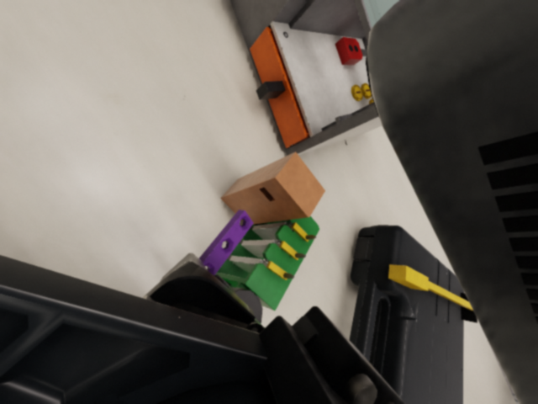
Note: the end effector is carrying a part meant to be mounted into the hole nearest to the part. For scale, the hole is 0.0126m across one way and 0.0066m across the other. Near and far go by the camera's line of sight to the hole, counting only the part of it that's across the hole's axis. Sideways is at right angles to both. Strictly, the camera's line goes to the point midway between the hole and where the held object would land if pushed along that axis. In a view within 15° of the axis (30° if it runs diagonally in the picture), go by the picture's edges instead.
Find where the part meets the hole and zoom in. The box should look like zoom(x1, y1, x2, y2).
zoom(180, 150, 320, 290)
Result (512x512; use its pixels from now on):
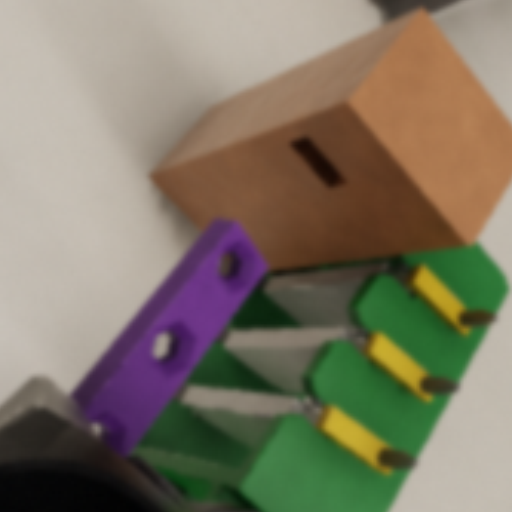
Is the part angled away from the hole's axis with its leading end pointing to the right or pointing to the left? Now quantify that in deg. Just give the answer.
0 deg
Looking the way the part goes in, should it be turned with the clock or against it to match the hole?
Against it
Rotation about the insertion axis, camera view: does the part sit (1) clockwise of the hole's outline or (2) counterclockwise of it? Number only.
1
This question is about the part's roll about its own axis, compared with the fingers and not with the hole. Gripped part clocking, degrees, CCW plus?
-15°
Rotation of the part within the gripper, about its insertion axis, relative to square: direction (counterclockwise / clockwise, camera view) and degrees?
clockwise, 15°
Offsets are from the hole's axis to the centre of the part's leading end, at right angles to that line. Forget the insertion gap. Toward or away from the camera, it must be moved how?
Away from the camera
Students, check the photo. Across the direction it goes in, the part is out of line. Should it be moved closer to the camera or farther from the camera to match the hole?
Farther
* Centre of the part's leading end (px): (242, 242)
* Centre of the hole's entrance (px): (318, 162)
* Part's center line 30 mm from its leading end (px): (136, 377)
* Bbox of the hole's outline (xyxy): [288, 136, 348, 188]
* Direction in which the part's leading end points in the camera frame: [0.51, -0.69, 0.51]
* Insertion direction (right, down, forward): [0.52, -0.69, 0.50]
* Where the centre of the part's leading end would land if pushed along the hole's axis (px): (316, 147)
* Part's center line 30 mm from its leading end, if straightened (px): (136, 378)
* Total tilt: 1 deg
